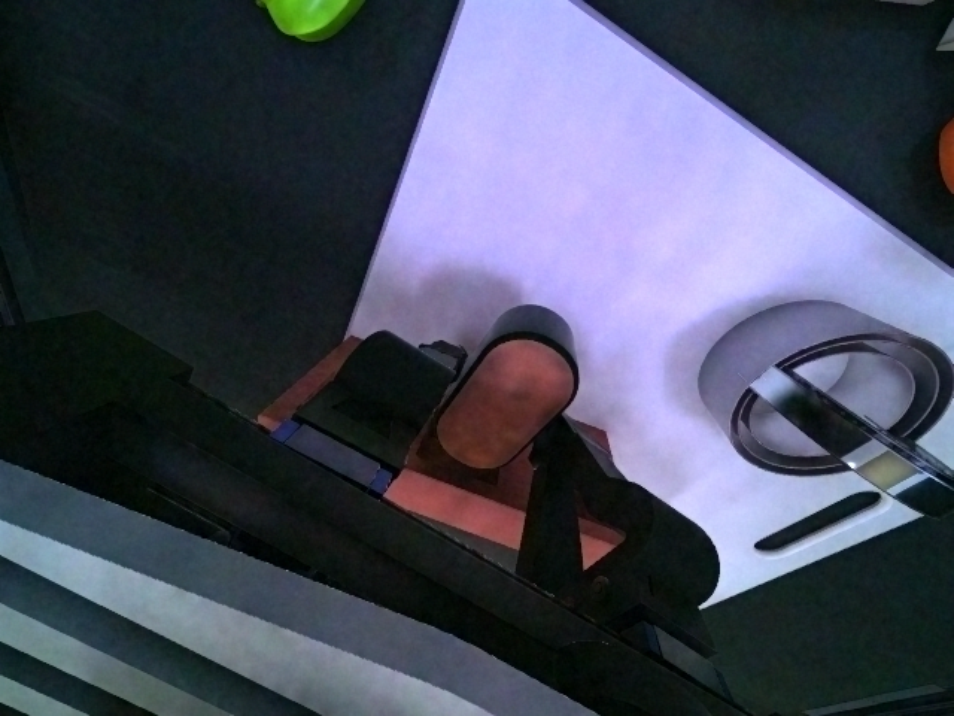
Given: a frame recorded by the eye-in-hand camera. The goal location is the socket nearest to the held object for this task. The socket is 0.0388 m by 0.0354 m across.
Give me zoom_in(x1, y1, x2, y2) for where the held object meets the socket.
zoom_in(270, 220, 620, 570)
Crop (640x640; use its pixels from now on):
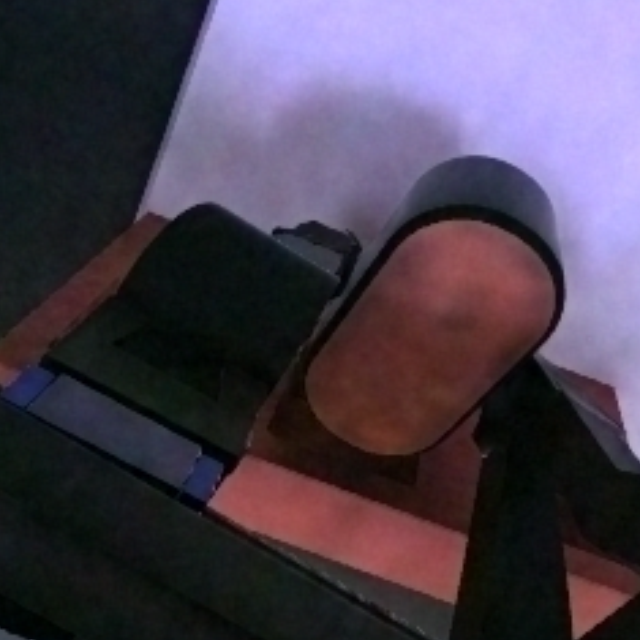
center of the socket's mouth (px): (354, 408)
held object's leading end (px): (355, 397)
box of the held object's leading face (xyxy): [310, 343, 392, 461]
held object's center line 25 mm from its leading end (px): (407, 334)
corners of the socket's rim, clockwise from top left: (304, 342), (428, 388), (415, 488), (265, 432)
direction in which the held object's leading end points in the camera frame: [-0.51, 0.71, 0.48]
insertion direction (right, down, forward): [-0.32, 0.80, 0.52]
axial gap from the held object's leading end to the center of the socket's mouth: 6.7 mm
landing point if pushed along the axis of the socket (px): (347, 414)
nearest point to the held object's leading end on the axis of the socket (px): (362, 391)
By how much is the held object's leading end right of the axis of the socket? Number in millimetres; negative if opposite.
-1.1
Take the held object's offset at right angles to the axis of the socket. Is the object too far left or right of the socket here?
left
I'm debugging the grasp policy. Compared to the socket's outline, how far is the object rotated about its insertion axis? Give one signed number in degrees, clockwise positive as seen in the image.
3°
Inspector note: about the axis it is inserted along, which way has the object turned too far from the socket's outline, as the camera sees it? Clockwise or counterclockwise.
clockwise
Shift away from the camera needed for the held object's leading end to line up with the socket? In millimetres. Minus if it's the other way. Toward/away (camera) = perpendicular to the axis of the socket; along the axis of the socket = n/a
2.9
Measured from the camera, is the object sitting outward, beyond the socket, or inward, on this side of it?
Inward
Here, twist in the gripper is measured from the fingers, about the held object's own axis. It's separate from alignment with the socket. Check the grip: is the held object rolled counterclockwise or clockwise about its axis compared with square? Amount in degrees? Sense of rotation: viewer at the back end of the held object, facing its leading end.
1° clockwise
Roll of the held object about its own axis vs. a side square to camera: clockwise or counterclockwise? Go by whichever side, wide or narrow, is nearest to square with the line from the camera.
counterclockwise
